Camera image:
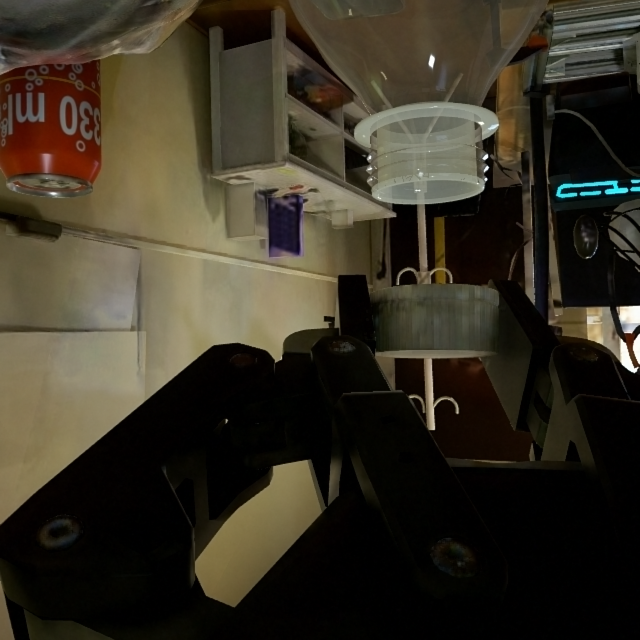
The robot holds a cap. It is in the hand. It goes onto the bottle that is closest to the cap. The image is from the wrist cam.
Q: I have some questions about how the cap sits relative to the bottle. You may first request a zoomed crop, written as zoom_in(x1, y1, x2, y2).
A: zoom_in(260, 130, 540, 410)
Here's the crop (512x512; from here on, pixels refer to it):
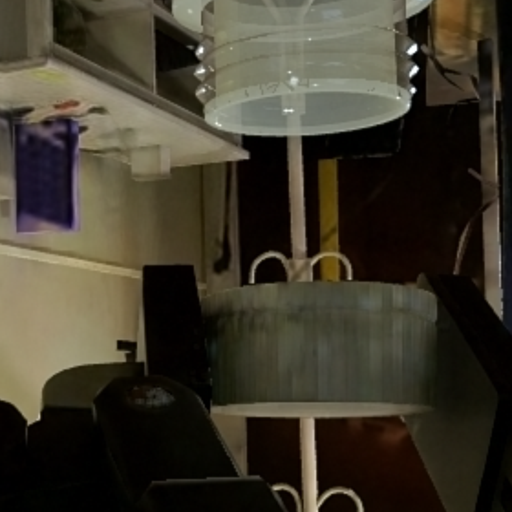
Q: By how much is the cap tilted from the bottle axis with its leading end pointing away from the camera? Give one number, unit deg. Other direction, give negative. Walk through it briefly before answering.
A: If it were straight, the cap would be seen about 86° from end-on
It's seen about 81° from end-on
Its tail end leans 86 - 81 = 5° nearer to the camera, so its leading end points further from the camera
Answer: 5
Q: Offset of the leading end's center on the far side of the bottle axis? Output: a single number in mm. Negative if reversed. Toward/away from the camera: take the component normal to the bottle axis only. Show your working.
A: Leading end at (316, 299), bottle at (306, 115)
Gap along the axis ≈ 22.1 mm
Pushed straight on, it lands at (310, 132)
Its miss has a component of 17.3 px further from the camera
Scale that way ≈ 1.64 px/mm
Offset = 17.3 / 1.64 = 10.5 mm
Answer: 10.5
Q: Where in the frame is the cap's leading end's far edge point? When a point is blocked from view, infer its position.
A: (316, 317)
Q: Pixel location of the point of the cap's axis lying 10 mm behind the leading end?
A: (317, 375)
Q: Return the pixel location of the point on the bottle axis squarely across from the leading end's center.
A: (311, 294)
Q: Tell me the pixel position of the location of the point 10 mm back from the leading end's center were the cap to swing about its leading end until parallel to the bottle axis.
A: (318, 376)
